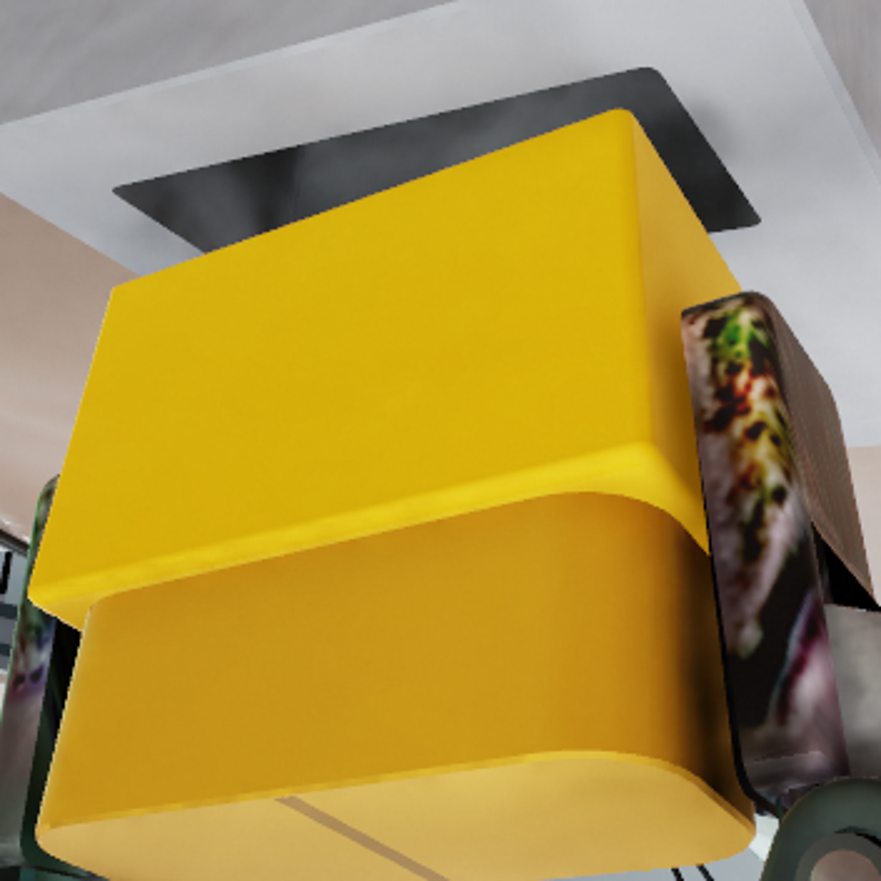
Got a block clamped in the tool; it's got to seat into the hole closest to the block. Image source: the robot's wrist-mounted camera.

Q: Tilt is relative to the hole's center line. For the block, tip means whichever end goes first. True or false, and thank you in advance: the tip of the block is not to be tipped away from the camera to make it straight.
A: True
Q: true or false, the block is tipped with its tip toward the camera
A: false
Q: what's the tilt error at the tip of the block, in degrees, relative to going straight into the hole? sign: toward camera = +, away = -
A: -14°
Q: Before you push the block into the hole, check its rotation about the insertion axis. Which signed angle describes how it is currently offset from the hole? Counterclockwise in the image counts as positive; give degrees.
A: +2°
